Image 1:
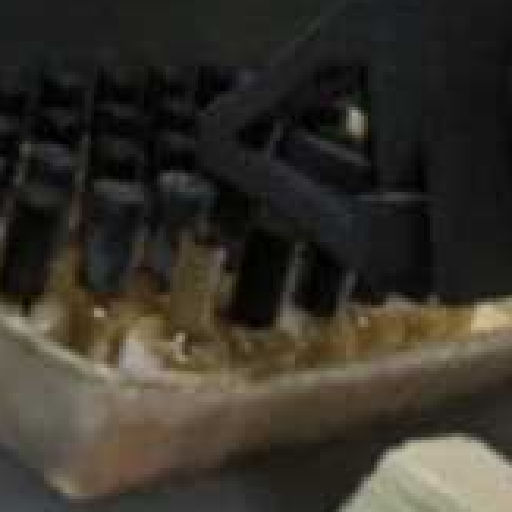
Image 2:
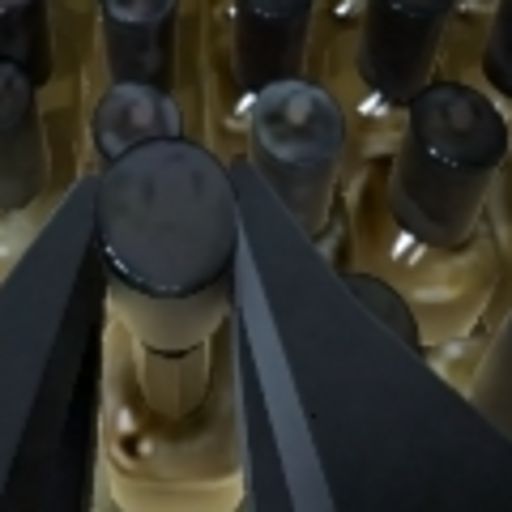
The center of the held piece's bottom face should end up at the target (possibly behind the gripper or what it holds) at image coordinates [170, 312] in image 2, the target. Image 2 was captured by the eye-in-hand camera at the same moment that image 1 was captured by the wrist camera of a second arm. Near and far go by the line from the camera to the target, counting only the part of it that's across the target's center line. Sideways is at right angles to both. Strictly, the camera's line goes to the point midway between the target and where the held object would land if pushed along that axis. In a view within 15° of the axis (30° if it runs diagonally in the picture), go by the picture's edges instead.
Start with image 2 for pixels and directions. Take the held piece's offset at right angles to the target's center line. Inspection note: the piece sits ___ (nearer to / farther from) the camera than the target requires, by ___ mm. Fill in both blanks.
Nearer to, 2.6 mm
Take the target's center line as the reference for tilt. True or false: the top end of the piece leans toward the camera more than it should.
True
